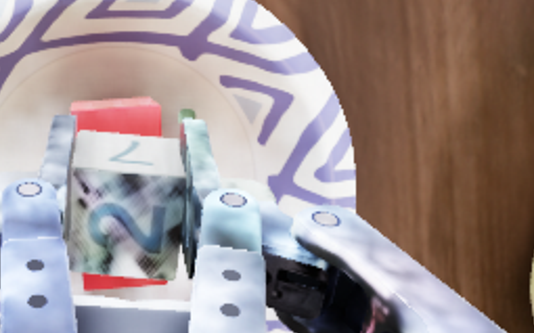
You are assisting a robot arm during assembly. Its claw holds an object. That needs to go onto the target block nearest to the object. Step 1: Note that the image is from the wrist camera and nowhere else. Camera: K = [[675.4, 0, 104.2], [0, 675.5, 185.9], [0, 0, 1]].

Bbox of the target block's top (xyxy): [69, 103, 169, 292]
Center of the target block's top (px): [121, 200]
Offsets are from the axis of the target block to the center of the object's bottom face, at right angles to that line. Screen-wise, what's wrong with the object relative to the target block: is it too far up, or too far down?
It's too far up on the screen.
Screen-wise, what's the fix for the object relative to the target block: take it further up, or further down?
Take it further down on the screen.
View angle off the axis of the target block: 14°
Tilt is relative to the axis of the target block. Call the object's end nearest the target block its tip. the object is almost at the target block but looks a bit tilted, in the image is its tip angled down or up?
its tip is angled up.
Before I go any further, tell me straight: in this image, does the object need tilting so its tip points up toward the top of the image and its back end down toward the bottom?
No
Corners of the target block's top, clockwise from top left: [69, 110], [161, 103], [169, 286], [83, 292]
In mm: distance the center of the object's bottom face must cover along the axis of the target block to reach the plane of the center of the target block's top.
Unclear from nearly end-on: about 6 to 28 mm. A side view would help.
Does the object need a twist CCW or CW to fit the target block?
It needs an 8° twist CCW.
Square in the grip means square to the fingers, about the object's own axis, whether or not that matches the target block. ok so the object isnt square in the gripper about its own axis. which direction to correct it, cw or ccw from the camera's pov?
ccw
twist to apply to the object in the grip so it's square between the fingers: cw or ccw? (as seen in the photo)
ccw
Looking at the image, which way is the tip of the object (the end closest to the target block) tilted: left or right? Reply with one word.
right
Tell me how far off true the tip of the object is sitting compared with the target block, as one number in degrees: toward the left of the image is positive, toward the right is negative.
-4°
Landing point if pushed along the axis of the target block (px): [122, 173]
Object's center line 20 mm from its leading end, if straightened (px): [130, 197]
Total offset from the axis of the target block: 9 mm
